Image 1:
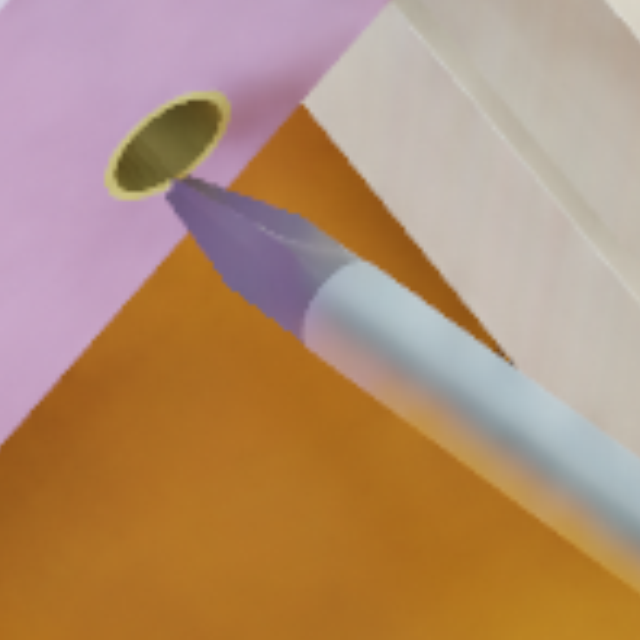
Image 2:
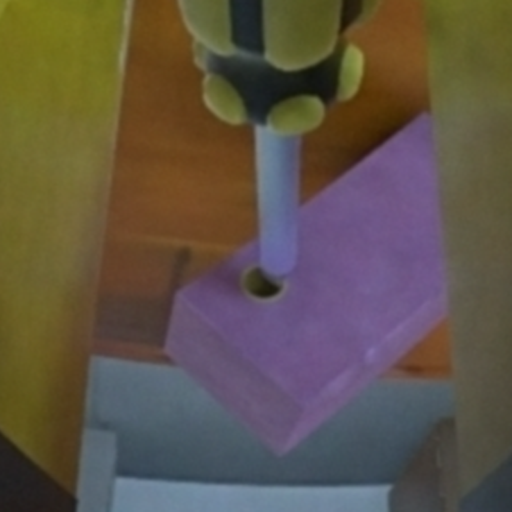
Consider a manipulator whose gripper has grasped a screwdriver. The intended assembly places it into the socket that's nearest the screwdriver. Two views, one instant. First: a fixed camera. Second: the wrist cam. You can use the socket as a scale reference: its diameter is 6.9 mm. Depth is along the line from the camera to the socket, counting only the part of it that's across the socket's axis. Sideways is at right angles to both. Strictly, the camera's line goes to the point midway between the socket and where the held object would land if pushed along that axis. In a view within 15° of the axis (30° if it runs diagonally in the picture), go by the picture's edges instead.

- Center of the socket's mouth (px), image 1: (167, 145)
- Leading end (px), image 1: (176, 186)
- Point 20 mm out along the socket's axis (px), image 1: (377, 403)
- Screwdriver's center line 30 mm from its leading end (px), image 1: (565, 471)
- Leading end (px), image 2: (278, 282)
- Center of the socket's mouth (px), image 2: (263, 282)
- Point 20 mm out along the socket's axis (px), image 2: (280, 228)
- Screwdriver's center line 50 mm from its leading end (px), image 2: (278, 177)
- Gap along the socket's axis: 3.6 mm
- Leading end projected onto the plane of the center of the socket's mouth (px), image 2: (275, 292)
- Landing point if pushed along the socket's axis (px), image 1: (138, 139)
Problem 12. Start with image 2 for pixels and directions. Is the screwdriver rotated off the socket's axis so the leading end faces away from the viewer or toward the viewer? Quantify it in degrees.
Away, 13°
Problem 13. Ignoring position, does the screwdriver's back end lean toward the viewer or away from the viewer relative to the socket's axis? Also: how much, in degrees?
Toward, 13°
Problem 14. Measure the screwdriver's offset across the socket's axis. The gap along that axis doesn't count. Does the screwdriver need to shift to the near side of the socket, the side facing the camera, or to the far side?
far
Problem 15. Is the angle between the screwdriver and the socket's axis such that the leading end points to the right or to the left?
Right
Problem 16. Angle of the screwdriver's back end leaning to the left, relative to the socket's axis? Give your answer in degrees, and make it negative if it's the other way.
+5
